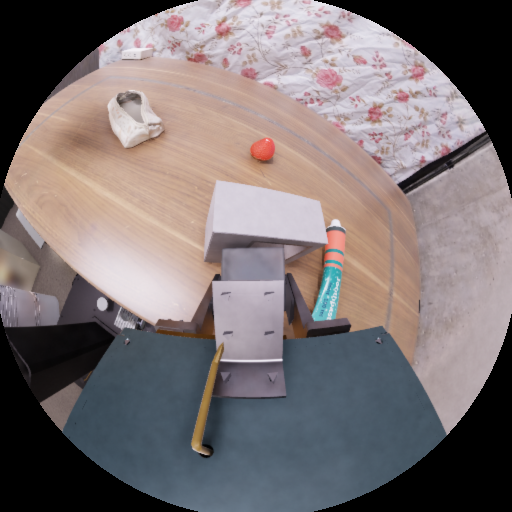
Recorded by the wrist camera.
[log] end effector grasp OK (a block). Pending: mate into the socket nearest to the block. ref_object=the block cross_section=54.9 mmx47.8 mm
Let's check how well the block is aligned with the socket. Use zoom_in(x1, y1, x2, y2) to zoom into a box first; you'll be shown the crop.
zoom_in(180, 150, 370, 340)
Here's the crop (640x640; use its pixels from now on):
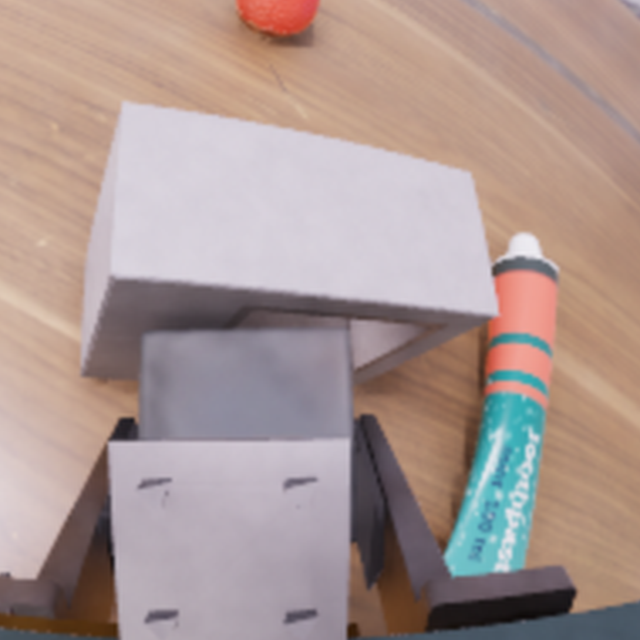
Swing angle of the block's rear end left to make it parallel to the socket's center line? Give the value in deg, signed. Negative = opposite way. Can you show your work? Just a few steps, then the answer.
Leading end at [246, 351]
20 mm back along its center line: [247, 418]
If it were straight, that would be at [249, 417]
The difference has a component of 1.9 px left
At about 3.45 px/mm, that's 1.9 / 3.45 = 0.6 mm
Its rear end leans asin(0.6 / 20) = 2° that way, so its leading end points right
Answer: -2
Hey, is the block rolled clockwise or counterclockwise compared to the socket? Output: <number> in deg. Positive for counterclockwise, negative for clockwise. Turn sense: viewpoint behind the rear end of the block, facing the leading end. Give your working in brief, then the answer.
Across its leading end, its midline runs from [155, 353] to [338, 350]
Matched to the socket, that would run from [155, 344] to [329, 358]
So it's rolled about 20° counterclockwise
Answer: 20
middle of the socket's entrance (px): [312, 345]
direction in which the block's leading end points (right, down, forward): [-0.02, -0.97, 0.26]
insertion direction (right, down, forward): [-0.04, -0.96, 0.27]
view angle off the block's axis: 75°
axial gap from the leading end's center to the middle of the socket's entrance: 2.7 mm
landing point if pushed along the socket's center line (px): [246, 342]
